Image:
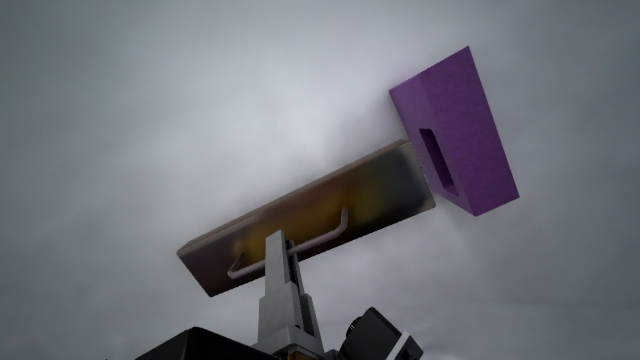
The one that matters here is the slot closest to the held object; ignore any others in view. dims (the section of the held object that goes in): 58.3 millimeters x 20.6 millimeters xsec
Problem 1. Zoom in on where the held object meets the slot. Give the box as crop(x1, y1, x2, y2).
crop(130, 20, 470, 360)
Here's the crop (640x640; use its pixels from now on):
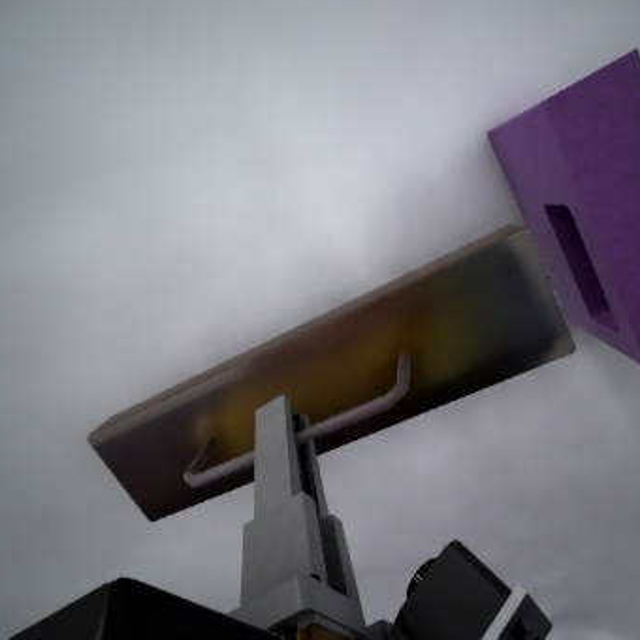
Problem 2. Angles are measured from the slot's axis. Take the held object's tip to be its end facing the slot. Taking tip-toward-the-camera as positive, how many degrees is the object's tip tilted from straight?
3 degrees
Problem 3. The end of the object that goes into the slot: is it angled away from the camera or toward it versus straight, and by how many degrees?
Toward the camera, 3°
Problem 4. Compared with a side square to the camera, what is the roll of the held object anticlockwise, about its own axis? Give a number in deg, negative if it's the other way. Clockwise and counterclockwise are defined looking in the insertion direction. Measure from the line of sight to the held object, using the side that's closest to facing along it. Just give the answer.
-21
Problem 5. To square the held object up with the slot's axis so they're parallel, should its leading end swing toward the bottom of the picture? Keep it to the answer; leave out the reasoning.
no
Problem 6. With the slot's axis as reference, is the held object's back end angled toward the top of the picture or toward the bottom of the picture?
up
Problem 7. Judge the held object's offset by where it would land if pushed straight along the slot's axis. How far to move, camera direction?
7.1 mm away from the camera.
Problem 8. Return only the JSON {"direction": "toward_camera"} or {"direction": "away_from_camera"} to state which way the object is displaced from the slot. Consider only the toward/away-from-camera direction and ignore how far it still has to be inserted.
{"direction": "toward_camera"}
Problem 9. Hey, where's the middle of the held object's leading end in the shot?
[545, 285]
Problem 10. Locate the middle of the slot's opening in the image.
[580, 267]
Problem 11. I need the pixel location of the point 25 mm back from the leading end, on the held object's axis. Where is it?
[489, 310]
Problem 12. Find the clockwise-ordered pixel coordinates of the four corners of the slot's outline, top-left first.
[542, 204], [568, 204], [621, 334], [591, 318]
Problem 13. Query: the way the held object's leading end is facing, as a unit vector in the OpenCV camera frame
[0.88, -0.43, -0.20]
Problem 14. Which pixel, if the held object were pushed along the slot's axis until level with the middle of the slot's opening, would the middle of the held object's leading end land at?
[586, 265]
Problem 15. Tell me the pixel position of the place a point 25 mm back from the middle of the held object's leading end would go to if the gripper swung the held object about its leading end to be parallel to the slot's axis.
[491, 312]
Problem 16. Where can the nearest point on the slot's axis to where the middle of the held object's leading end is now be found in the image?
[541, 287]
